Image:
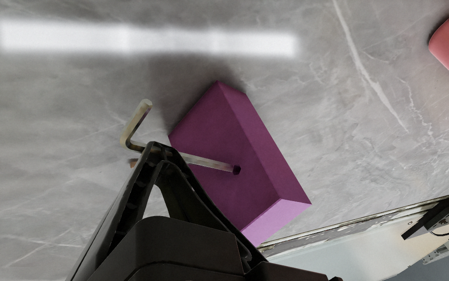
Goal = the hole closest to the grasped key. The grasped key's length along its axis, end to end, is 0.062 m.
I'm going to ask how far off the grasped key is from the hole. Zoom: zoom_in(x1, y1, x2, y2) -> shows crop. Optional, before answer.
zoom_in(150, 130, 250, 230)
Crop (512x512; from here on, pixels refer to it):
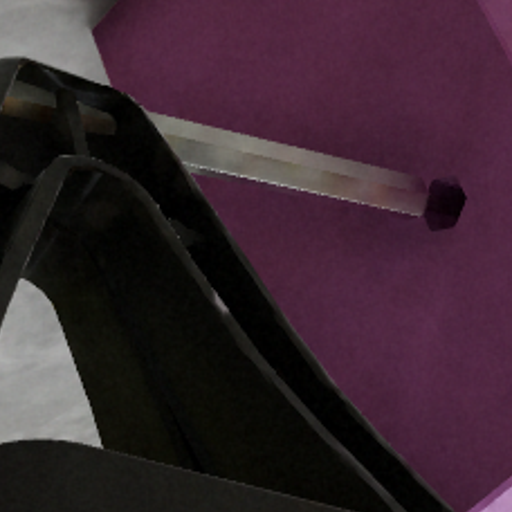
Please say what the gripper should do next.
Tilt the grasped key's back end 5 degrees toward the viewer, pivoting on its leading end. Then slide it straight in.
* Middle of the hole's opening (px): [443, 203]
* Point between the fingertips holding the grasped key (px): [53, 100]
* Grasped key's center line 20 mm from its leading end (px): [258, 160]
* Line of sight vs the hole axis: 43 degrees
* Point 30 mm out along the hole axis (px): [219, 148]
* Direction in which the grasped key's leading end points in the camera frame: [0.74, 0.23, 0.63]
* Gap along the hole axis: 0.0035 m
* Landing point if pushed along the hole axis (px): [441, 205]
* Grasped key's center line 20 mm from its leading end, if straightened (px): [270, 164]
